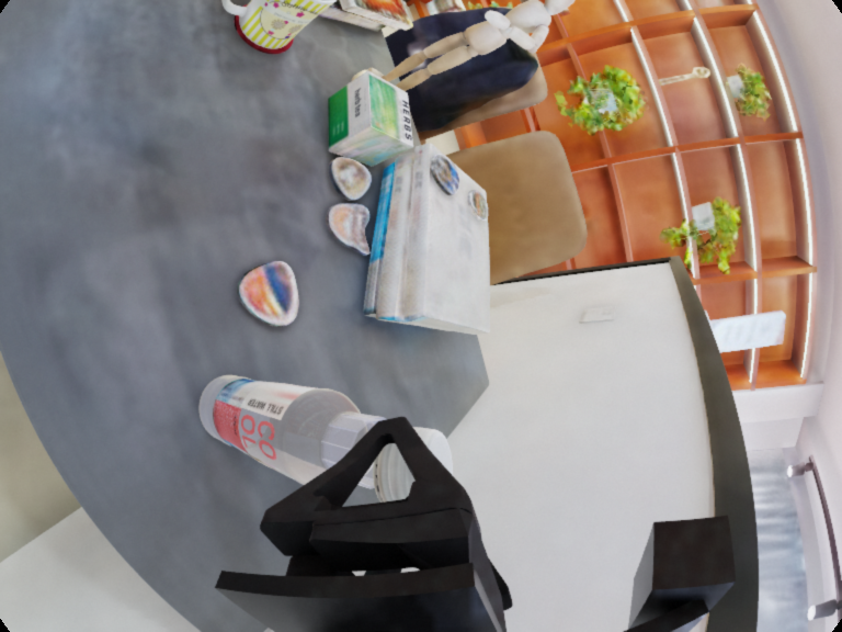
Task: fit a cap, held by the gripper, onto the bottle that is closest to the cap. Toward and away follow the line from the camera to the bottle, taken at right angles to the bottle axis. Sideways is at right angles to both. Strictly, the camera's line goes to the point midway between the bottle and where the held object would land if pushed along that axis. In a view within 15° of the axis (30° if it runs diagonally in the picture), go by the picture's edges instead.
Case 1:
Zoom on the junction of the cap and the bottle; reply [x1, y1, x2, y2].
[300, 380, 450, 530]
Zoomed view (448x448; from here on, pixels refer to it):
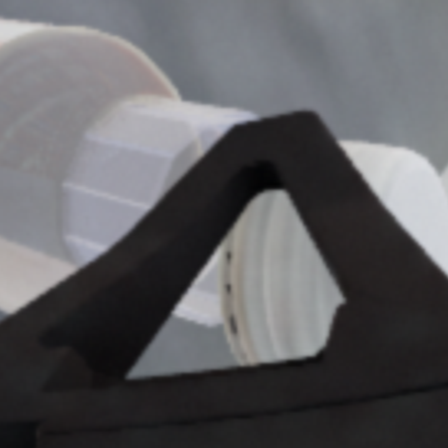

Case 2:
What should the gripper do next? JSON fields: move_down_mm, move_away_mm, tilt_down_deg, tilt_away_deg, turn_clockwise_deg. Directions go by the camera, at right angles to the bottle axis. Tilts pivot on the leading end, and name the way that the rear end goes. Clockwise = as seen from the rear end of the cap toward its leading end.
{"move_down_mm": -6.3, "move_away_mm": -7.7, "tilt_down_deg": 11, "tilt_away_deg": -13, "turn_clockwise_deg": 0}

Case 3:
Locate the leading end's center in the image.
[277, 270]

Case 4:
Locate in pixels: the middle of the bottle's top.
[229, 219]

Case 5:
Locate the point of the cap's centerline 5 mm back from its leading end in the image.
[305, 271]

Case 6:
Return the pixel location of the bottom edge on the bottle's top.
[202, 325]

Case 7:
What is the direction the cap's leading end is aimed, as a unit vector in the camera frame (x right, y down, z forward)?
[-0.92, 0.16, 0.36]

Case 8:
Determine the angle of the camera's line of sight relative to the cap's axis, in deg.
62.5

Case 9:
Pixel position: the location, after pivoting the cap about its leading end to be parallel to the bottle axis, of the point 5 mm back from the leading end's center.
[300, 276]

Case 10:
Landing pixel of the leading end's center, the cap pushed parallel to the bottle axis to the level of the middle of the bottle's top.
[251, 263]
